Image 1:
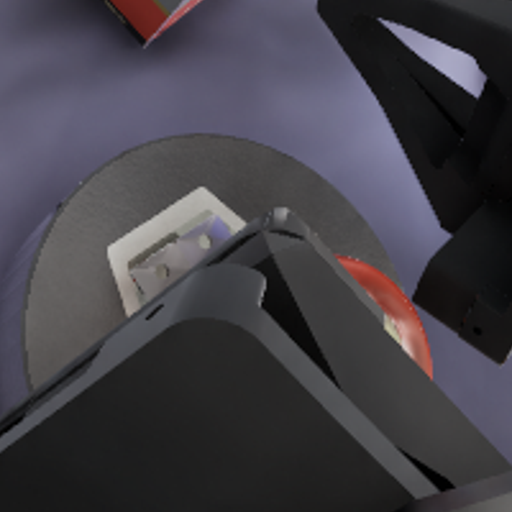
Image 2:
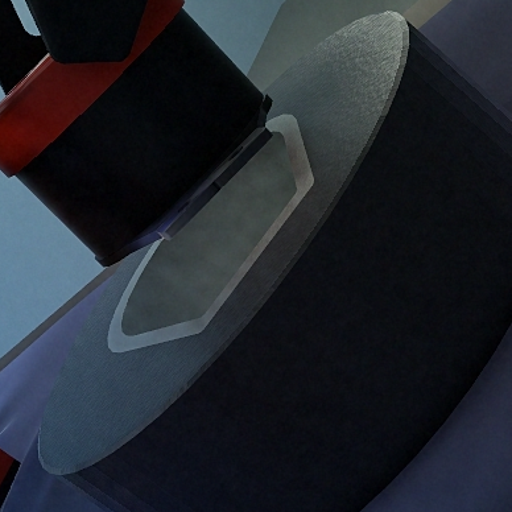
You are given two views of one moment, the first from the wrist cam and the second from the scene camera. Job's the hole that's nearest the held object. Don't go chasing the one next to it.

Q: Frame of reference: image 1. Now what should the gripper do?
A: Tilt the held object's back end 5 deg toward the top of the picture and 6 deg away from the viewer, pivoting on its leading end. Move the held object 2.0 mm toward the top of the picture and 6.2 mm away from the viewer. Then guide it straight in.
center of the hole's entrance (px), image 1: x=243, y=342
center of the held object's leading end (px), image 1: x=243, y=350
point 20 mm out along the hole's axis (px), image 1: x=281, y=329
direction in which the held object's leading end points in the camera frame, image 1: [-0.50, 0.29, 0.82]
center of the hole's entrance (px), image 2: x=208, y=236
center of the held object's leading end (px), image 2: x=191, y=183
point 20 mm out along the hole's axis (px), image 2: x=134, y=178
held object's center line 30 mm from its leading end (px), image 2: x=89, y=77
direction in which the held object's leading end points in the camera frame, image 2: [0.69, 0.68, 0.26]
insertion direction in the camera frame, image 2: [0.76, 0.57, 0.31]
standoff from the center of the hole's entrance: 9.8 mm
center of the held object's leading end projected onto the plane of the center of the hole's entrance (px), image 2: x=227, y=211
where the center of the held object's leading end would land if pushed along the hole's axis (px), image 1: x=226, y=355
